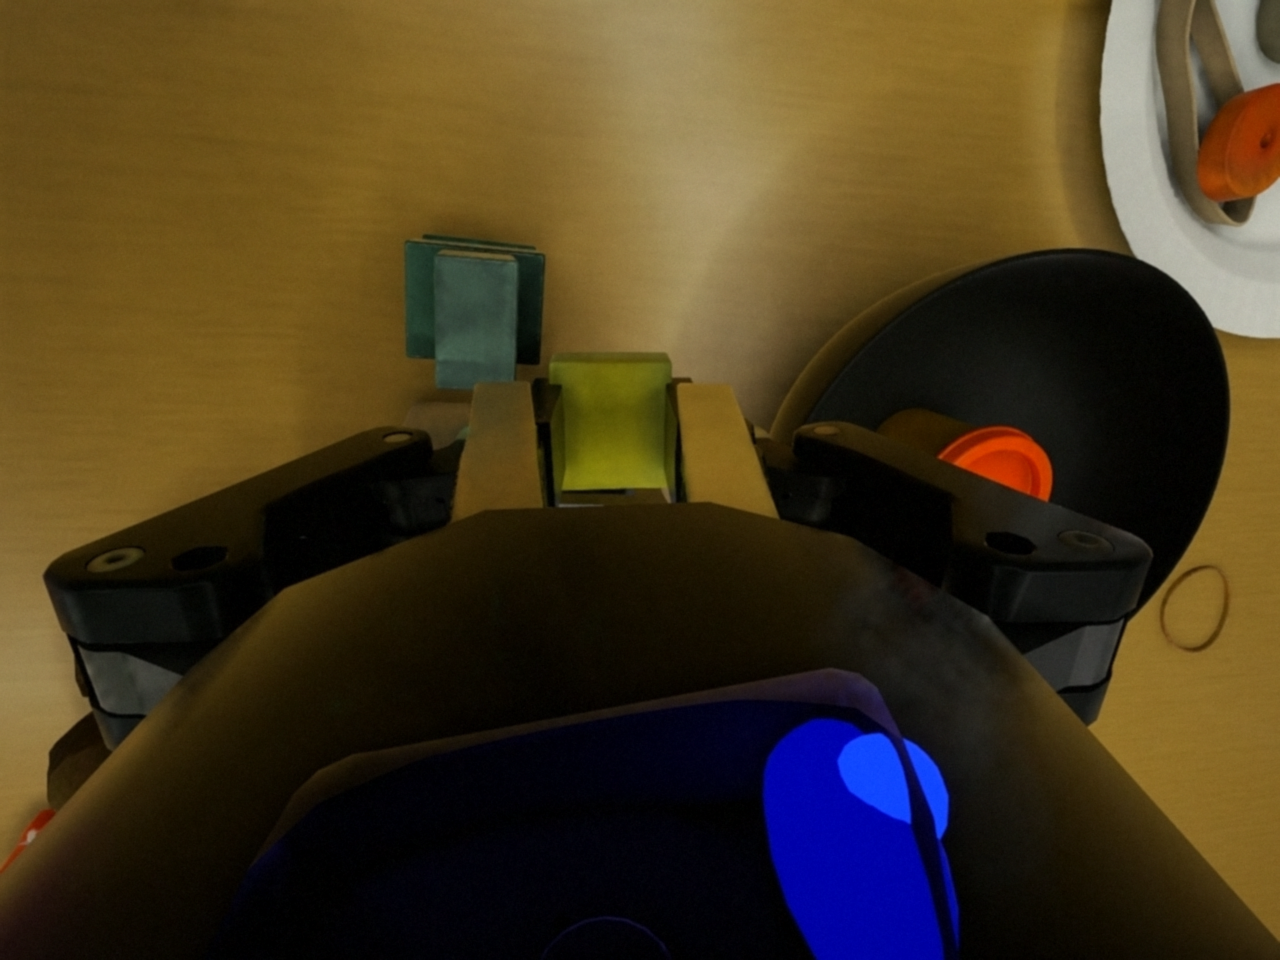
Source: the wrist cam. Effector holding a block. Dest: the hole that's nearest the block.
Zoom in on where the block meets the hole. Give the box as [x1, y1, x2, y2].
[400, 240, 780, 620]
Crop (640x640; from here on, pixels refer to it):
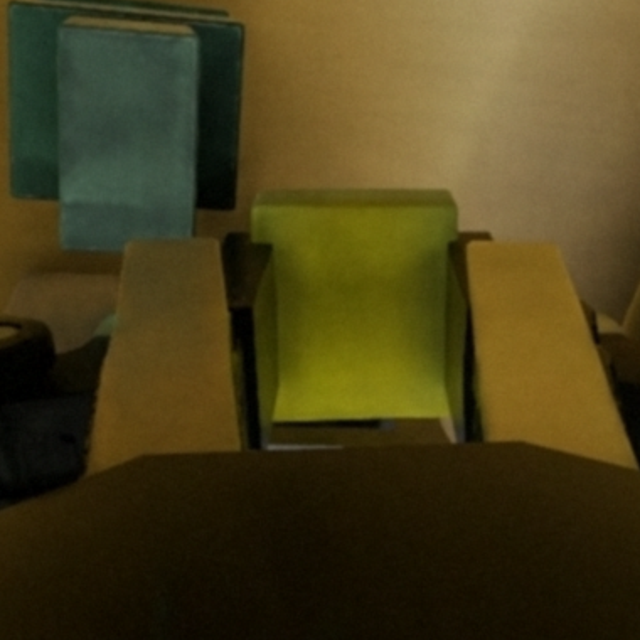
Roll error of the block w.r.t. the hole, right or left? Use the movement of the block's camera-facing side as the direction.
left
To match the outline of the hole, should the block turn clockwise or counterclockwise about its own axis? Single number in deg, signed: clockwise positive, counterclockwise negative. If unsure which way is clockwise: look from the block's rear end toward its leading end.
-8
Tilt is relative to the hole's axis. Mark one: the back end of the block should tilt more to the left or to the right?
right
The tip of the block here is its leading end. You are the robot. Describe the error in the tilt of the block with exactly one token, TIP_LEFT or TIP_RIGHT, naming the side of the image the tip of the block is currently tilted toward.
TIP_RIGHT
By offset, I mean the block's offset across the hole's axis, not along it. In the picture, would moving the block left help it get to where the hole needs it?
Yes
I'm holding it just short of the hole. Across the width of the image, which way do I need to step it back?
To the left.
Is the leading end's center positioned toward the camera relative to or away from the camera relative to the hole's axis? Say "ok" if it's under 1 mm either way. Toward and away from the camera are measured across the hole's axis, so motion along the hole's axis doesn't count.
toward
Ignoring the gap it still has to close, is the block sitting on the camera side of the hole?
Yes
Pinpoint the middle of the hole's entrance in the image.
(291, 408)
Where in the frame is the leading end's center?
(356, 408)
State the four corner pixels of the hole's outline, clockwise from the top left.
(188, 388), (382, 393), (398, 429), (189, 425)
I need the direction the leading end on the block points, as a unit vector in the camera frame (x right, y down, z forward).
[0.00, 0.93, 0.36]
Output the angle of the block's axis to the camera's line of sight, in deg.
69°
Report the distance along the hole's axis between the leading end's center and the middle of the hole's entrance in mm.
4.7 mm
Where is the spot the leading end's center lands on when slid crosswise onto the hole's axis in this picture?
(293, 381)
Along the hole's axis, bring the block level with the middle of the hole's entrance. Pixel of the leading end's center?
(354, 437)
